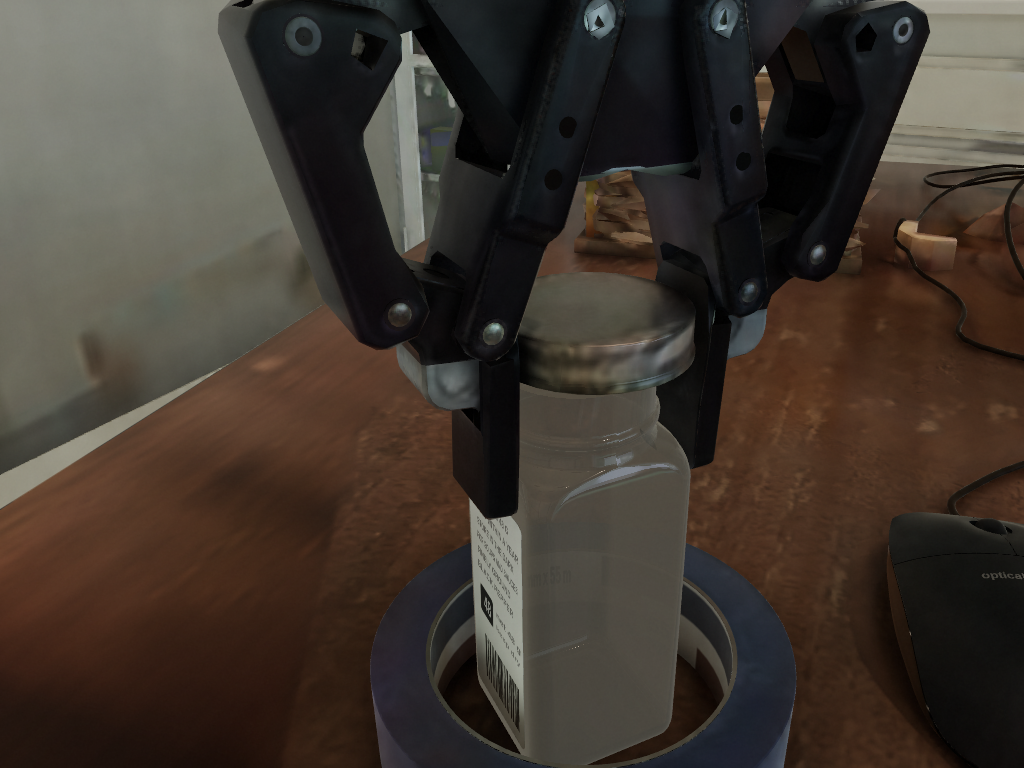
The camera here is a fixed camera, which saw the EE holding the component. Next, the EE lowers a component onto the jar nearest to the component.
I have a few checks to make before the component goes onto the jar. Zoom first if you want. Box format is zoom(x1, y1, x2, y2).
zoom(400, 160, 750, 510)
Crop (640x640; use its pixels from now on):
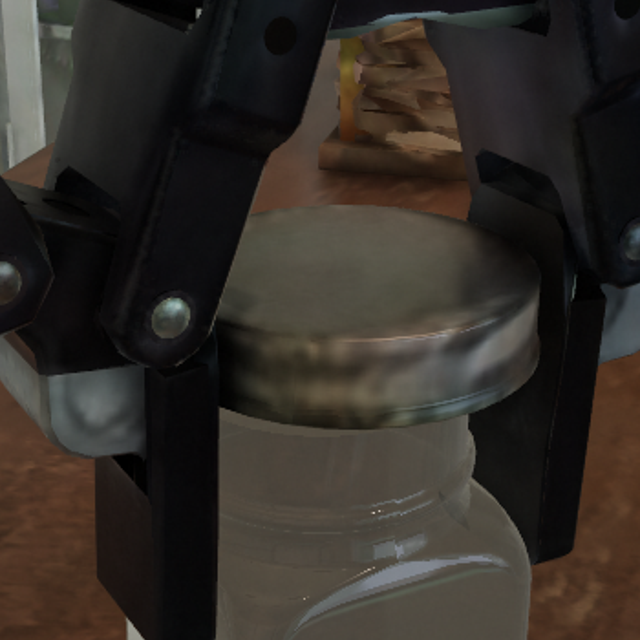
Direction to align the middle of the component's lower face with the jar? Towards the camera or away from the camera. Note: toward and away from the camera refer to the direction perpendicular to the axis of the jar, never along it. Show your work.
Bottom at (347, 347), jar at (321, 366)
Gap along the axis ≈ 5.0 mm
Pushed straight on, it lands at (346, 385)
Its miss has a component of 17.8 px towards the camera
Scale that way ≈ 3.43 px/mm
Offset = 17.8 / 3.43 = 5.2 mm
Answer: Away
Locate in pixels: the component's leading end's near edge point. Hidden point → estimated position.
(347, 432)
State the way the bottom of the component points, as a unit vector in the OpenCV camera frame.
[0.01, 0.90, 0.44]
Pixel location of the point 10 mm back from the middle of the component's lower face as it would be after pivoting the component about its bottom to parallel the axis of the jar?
(349, 269)
